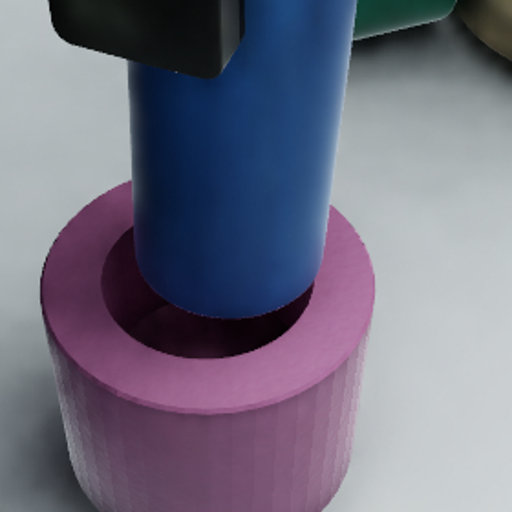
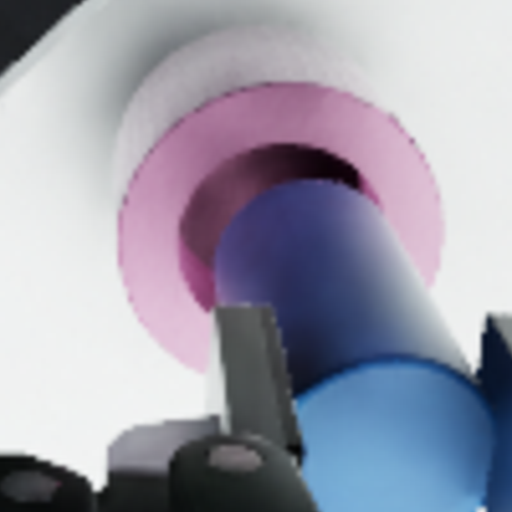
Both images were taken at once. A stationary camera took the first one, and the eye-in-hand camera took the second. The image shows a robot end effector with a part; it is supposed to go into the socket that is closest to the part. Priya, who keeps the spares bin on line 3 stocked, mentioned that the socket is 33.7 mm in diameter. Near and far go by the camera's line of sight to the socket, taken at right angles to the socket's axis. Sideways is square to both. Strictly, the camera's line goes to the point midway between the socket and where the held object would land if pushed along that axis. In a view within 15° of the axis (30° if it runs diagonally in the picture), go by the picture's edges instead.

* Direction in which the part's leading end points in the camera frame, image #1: [-0.03, 0.65, 0.76]
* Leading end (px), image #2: (305, 264)
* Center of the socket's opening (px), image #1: (207, 275)
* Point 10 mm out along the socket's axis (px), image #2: (291, 267)
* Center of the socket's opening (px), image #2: (283, 244)
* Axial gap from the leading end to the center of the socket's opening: 0.003 m
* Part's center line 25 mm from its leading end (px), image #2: (331, 334)

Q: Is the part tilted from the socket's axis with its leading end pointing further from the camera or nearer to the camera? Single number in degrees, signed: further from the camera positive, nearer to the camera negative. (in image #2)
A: -1
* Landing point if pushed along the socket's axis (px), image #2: (303, 257)
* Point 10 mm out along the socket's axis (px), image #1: (206, 230)
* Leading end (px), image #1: (229, 251)
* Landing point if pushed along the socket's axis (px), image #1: (229, 264)

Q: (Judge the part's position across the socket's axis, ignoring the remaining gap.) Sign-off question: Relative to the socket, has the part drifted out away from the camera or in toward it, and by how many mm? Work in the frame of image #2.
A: Out away from the camera, 3 mm

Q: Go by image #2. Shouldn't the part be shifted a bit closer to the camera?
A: Yes
